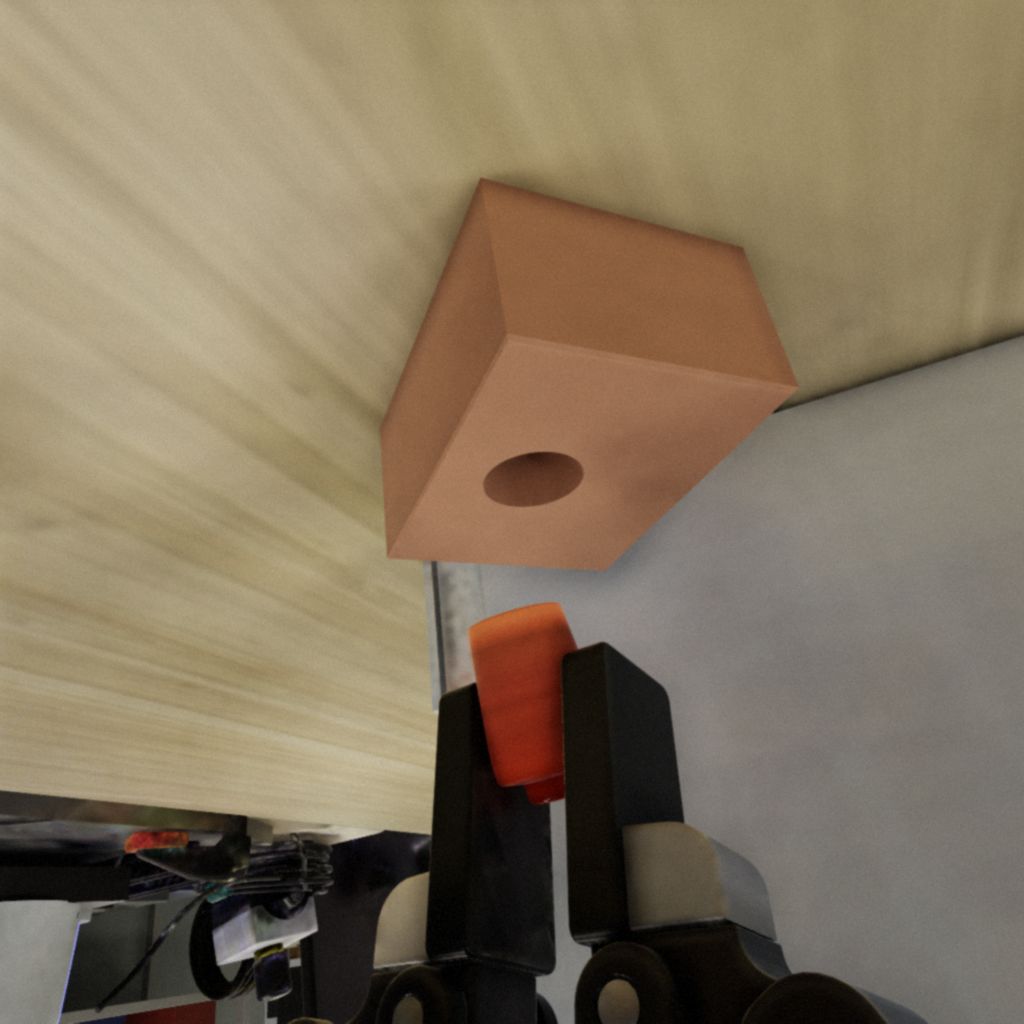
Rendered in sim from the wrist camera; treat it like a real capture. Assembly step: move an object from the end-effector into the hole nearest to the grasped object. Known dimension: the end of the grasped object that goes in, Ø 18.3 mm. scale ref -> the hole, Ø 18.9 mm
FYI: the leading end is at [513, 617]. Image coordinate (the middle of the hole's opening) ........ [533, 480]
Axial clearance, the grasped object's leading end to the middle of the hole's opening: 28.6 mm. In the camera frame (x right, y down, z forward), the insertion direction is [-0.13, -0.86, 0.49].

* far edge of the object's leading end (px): [514, 624]
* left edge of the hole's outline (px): [483, 488]
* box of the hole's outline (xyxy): [483, 451, 583, 506]
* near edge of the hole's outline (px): [530, 452]
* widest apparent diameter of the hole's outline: 102 px
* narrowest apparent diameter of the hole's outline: 53 px
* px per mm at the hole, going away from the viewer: 2.8
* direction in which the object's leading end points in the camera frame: [-0.27, -0.92, 0.28]
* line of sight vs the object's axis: 81 degrees
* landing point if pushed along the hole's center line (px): [492, 468]
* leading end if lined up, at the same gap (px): [558, 624]
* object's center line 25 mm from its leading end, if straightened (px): [536, 777]

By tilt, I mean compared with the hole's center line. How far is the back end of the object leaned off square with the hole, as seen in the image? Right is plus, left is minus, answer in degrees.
7°

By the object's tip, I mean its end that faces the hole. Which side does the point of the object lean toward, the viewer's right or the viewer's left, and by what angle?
The viewer's left, 7°

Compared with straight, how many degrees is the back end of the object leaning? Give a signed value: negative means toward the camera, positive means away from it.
+13°

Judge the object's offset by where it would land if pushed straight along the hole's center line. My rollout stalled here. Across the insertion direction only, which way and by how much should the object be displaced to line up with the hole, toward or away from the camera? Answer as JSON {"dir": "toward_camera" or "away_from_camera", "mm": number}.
{"dir": "away_from_camera", "mm": 6.4}

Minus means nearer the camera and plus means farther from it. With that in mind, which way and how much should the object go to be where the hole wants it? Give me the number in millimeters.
+6.4 mm
